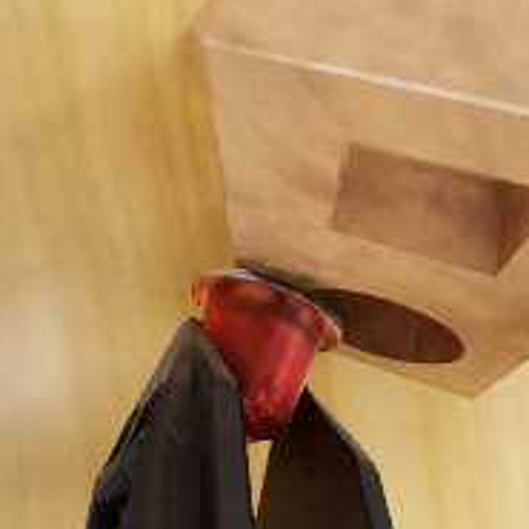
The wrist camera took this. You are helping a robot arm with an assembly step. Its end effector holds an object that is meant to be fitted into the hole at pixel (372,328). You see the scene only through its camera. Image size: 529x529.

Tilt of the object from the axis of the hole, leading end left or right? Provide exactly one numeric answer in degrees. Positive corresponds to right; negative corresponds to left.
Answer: -1
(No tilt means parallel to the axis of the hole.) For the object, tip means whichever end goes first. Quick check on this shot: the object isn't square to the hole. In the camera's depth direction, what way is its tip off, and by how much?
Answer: Away from the camera, 6°
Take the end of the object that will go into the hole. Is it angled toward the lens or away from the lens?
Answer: Away from the lens
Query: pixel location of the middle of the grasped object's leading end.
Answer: [264, 309]
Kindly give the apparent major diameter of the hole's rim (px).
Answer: 181 px
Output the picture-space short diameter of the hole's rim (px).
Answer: 57 px
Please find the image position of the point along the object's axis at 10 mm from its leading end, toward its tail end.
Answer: [252, 350]
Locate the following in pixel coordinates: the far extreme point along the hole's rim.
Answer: [360, 350]
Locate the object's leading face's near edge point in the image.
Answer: [267, 273]
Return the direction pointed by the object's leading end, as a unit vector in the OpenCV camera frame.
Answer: [0.33, -0.72, 0.61]
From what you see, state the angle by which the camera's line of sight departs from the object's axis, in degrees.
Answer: 67°
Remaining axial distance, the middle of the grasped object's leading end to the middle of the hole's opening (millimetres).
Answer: 3.7 mm
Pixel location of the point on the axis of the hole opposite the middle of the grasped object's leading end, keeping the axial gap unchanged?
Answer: [369, 344]
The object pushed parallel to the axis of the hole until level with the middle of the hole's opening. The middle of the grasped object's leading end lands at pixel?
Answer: [269, 294]
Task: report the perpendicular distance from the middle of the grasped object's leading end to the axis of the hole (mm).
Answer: 24.5 mm
